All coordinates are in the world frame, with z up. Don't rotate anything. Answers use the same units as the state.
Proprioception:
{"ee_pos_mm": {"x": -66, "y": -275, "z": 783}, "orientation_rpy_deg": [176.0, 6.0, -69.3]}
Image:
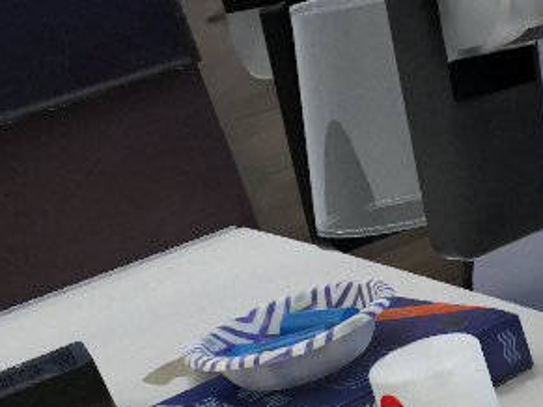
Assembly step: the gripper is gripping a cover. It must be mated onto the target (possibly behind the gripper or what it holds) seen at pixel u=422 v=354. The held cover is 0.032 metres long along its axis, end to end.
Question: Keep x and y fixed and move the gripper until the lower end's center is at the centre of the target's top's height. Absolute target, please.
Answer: {"x": -66, "y": -275, "z": 764}
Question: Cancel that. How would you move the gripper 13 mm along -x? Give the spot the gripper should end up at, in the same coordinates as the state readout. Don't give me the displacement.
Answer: {"x": -79, "y": -275, "z": 783}
